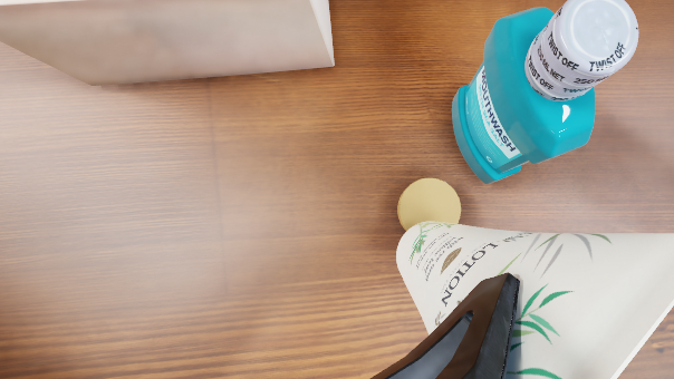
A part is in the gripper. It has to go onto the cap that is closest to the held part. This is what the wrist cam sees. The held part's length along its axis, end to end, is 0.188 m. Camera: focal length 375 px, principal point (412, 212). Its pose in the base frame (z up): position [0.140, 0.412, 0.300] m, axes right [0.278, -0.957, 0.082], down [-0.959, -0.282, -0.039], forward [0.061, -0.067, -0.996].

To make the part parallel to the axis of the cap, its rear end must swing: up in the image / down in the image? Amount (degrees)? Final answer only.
up, 4°

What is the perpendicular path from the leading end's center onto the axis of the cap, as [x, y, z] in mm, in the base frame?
[32.6, 7.3, 0.0]

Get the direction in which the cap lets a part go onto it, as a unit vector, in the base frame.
[0.00, 0.00, -1.00]

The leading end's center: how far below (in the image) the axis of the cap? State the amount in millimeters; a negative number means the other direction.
33.4

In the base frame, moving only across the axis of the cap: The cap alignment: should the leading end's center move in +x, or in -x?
+x

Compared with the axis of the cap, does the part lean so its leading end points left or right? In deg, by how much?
left, 5°

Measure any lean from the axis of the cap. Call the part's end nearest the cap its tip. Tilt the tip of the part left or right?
Right

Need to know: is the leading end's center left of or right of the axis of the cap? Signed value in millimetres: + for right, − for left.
-2.1

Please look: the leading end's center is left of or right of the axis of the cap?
left
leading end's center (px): (430, 255)
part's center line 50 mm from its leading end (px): (448, 267)
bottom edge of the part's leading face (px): (429, 289)
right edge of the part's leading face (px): (463, 254)
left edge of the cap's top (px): (398, 208)
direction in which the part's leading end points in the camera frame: [-0.16, -0.02, 0.99]

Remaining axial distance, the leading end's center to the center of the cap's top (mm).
Can't tell exactly when looking along the axis: about 8 to 37 mm. A side view would help.
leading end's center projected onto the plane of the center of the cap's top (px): (427, 253)
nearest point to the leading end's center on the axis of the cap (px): (433, 207)
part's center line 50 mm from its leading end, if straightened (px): (441, 261)
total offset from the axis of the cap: 33.4 mm
